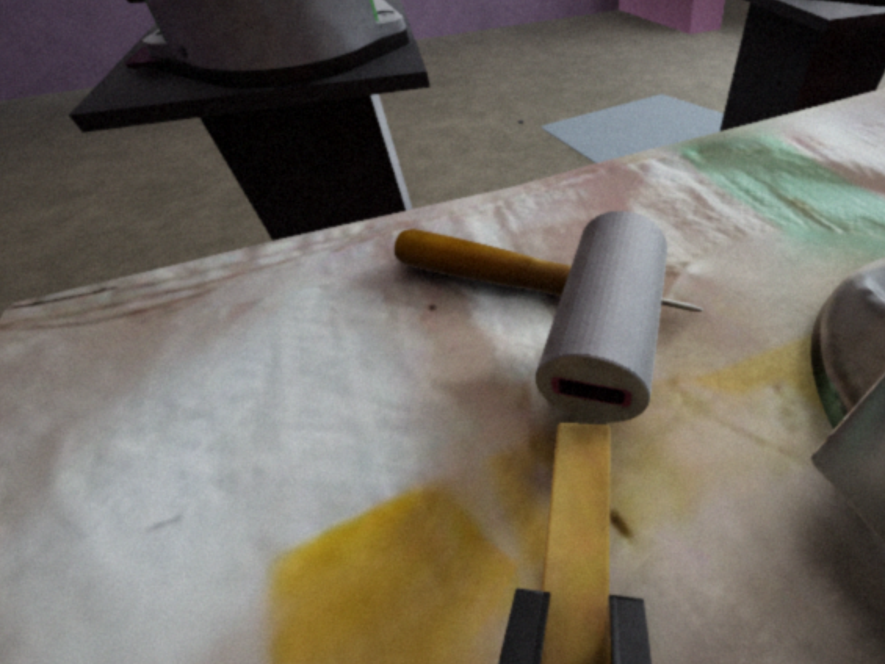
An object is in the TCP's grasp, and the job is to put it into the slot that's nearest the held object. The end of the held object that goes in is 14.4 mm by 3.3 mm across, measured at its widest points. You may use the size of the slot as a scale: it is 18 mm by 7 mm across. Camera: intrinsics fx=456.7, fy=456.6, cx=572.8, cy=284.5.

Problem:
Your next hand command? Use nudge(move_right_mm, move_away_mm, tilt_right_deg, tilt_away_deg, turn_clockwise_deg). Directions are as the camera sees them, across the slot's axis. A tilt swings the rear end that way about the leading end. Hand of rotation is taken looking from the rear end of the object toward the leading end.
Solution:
nudge(-0.1, -1.9, -9, -8, -3)

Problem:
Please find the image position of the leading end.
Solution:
(584, 424)

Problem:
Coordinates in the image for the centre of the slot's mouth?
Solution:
(590, 392)

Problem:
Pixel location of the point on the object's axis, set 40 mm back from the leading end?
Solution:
(573, 617)

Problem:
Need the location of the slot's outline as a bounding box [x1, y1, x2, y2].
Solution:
[557, 378, 625, 405]

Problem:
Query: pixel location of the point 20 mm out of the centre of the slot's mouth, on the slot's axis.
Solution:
(574, 464)

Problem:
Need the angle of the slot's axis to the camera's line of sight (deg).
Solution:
58°

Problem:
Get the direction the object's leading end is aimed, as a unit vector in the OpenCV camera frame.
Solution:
[0.07, -0.80, 0.59]

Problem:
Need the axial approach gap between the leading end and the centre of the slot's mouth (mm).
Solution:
9 mm

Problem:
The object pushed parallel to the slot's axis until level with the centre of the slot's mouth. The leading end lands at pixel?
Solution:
(590, 395)
